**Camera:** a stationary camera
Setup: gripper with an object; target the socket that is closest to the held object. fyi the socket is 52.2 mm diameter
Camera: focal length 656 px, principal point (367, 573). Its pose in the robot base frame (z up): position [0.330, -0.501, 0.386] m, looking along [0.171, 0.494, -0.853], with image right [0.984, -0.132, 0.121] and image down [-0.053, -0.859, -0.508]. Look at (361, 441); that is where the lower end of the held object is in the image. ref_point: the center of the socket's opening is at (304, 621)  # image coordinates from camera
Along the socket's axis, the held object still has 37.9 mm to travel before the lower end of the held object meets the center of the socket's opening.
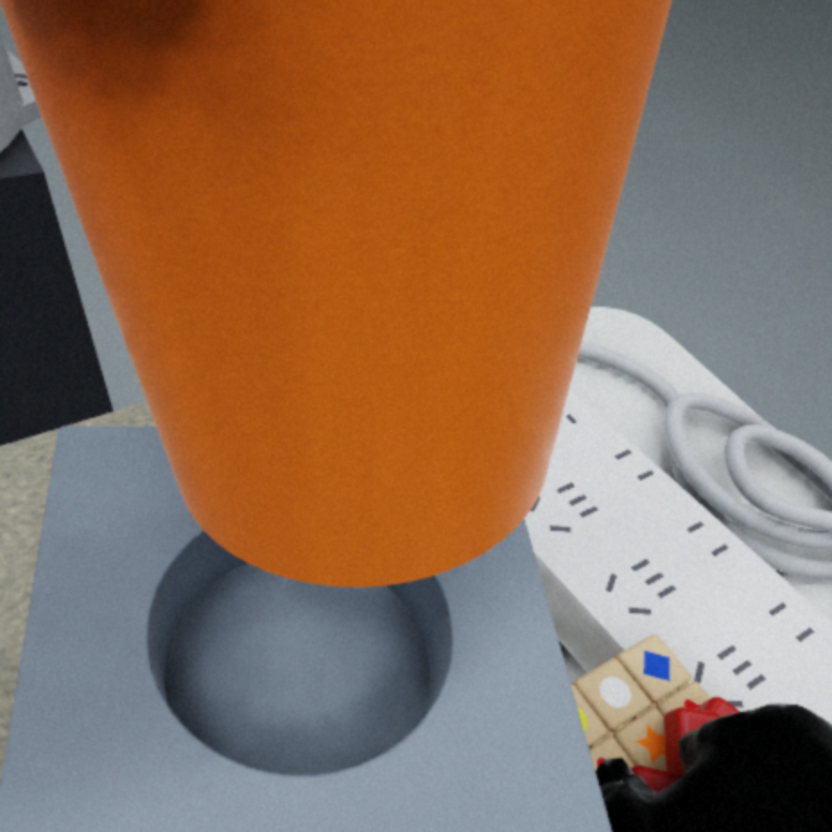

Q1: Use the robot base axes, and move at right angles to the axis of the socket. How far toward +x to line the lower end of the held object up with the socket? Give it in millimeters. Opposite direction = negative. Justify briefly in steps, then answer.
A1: Move to the right ≈ -5.0 mm, along [0.98, -0.21, 0.00]
Move away from the viewer ≈ -8.4 mm, along [0.21, 0.98, 0.00]
x: -5.0 × 0.98 + -8.4 × 0.21 = -6.7 mm
Answer: -6.7

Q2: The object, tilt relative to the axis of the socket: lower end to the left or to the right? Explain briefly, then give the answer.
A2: Lower end at (361, 441)
30 mm back along its center line: (350, 203)
If it were straight, that would be at (398, 223)
The difference has a component of 49.9 px to the left
At about 10.6 px/mm, that's 49.9 / 10.6 = 4.7 mm
Its top leans asin(4.7 / 30) = 9° that way, so its lower end points to the right
Answer: Right

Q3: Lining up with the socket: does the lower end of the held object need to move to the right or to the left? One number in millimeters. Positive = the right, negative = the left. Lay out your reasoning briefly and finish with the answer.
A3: Lower end at (361, 441), socket at (304, 621)
Gap along the axis ≈ 37.9 mm
Pushed straight in, it lands at (337, 583)
Its miss has a component of 28.2 px to the right
Scale that way ≈ 5.63 px/mm
Offset = 28.2 / 5.63 = 5.0 mm
Answer: -5.0

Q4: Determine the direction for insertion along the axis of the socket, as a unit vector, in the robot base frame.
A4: [0.00, 0.00, -1.00]

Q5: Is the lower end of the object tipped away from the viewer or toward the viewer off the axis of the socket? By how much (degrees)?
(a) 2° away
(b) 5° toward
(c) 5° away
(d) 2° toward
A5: b

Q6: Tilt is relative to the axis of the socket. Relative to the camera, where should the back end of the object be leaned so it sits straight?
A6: Toward the camera

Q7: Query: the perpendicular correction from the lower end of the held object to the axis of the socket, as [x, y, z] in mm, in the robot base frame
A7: [-6.7, -7.2, 0.0]

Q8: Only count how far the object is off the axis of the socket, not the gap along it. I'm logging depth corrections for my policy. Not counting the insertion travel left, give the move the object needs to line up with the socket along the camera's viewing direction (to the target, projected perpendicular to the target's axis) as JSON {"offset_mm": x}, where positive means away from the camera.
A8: {"offset_mm": -8.4}

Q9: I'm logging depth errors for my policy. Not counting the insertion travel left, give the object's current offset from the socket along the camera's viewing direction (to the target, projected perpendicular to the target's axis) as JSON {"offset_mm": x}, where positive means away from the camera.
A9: {"offset_mm": 8.4}

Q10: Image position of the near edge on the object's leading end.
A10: (342, 591)

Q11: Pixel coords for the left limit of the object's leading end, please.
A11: (182, 437)

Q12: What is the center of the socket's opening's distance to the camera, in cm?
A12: 11.5 cm

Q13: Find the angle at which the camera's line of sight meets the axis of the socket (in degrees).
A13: 27
